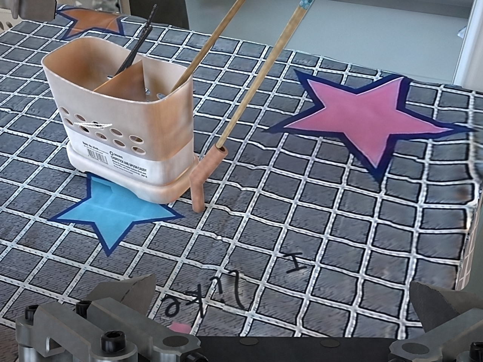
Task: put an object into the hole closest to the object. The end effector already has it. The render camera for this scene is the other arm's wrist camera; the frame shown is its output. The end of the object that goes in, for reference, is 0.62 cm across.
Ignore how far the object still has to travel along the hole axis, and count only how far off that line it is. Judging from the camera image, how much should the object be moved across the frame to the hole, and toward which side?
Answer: 3.7 mm toward the right
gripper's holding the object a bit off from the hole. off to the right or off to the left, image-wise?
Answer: to the left
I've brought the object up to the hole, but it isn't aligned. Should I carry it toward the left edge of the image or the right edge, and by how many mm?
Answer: The right edge, 3.7 mm
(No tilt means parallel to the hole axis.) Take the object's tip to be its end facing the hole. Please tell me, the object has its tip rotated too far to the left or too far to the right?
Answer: Too far to the right.
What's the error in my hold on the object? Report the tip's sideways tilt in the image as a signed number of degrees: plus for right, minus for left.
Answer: 6.5°
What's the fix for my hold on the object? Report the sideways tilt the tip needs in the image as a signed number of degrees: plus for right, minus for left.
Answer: -6.5°
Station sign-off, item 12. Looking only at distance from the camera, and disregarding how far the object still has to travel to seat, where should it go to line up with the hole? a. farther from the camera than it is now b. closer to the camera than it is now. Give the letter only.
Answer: a
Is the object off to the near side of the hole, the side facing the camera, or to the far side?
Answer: near
